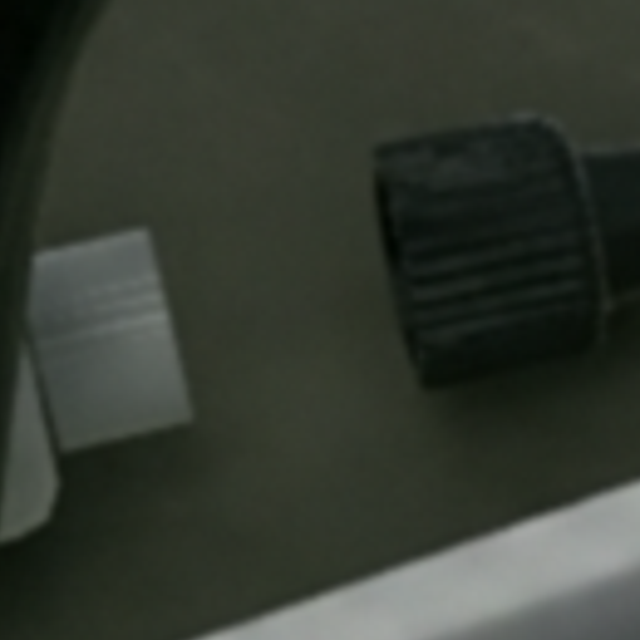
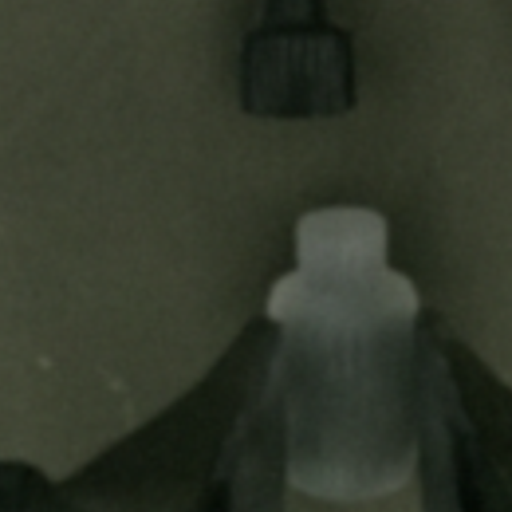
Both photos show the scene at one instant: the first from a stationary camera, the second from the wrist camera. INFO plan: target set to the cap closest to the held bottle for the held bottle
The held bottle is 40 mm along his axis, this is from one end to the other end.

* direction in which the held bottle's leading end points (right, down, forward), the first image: [0.97, -0.24, -0.02]
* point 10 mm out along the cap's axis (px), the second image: (302, 179)
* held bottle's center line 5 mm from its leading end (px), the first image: (89, 343)
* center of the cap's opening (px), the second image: (299, 108)
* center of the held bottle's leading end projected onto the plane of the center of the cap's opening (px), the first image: (408, 275)
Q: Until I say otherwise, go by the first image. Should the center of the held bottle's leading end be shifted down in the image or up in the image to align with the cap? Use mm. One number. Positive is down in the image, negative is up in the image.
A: -0.5
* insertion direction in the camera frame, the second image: [-0.04, -0.96, -0.26]
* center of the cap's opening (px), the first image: (396, 269)
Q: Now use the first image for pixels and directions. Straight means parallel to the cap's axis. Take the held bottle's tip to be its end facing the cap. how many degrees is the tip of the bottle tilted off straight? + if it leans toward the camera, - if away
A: +3.5°
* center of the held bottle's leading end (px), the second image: (340, 222)
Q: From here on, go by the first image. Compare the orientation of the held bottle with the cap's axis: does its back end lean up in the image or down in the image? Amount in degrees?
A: 2.2 deg down
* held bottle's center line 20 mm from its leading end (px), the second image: (344, 352)
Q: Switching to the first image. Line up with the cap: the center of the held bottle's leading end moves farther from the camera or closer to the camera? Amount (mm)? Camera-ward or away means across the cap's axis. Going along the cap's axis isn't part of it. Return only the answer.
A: 7.8 mm farther
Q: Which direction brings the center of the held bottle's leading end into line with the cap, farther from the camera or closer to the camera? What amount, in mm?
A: 7.8 mm farther
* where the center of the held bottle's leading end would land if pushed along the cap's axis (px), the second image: (337, 115)
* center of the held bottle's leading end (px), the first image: (169, 324)
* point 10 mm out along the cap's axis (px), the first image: (236, 301)
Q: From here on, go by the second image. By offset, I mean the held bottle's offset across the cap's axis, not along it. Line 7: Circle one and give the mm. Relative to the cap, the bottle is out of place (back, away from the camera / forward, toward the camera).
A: Forward, toward the camera, 5.9 mm
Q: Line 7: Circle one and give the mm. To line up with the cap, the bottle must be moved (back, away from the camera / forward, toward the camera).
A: Back, away from the camera, 5.9 mm
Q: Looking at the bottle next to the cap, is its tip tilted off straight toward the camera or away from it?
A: Its tip is tilted off toward the camera.
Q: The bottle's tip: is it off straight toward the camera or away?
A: Toward, by 4.1°.
